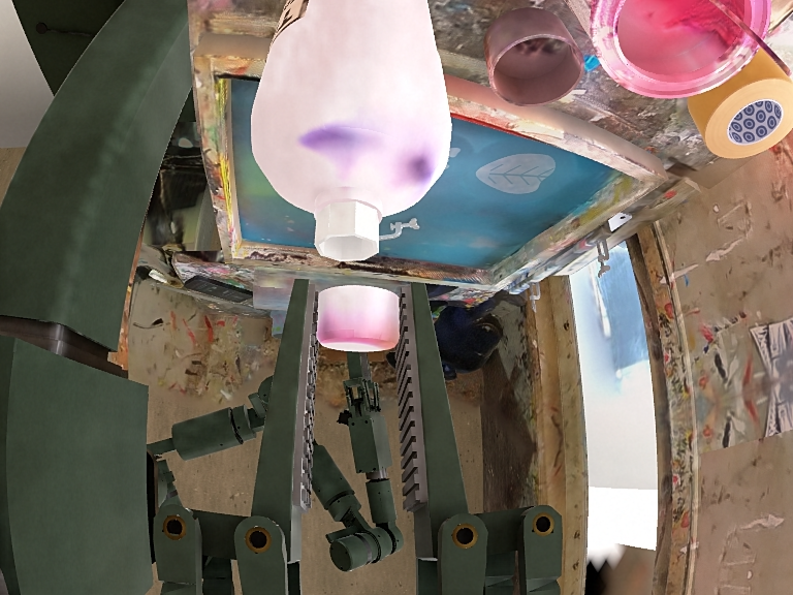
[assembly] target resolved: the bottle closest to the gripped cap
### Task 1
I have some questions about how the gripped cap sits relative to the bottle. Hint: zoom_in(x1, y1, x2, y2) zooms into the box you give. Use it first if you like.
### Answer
zoom_in(300, 200, 470, 370)
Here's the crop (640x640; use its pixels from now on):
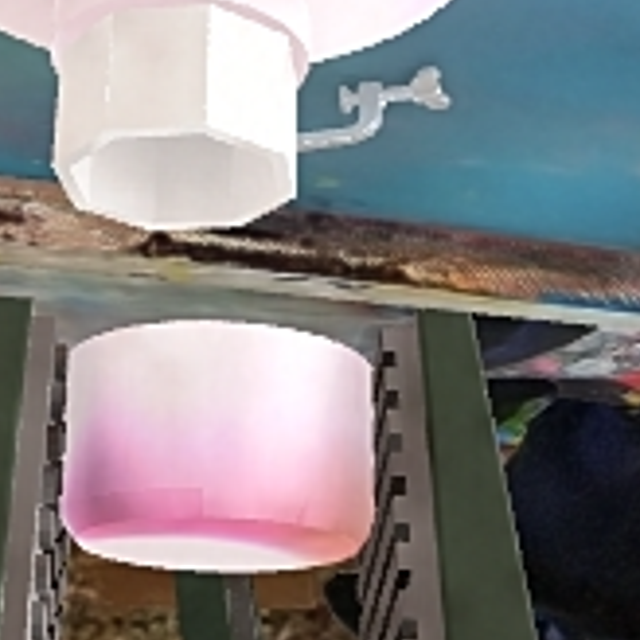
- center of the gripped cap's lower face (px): (220, 372)
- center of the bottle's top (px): (175, 181)
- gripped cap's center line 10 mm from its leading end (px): (217, 481)
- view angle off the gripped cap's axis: 71.8 deg
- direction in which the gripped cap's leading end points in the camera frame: [-0.01, -0.95, 0.32]
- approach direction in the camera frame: [-0.02, -0.95, 0.32]
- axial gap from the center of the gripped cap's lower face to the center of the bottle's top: 16.7 mm
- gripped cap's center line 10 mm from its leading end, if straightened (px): (218, 481)

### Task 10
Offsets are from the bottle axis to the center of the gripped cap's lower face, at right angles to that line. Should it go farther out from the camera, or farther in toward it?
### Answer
Farther in toward the camera, 4.4 mm.

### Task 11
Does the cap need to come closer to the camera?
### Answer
Yes.

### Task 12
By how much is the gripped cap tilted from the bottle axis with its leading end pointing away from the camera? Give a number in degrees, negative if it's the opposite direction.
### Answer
-0.2
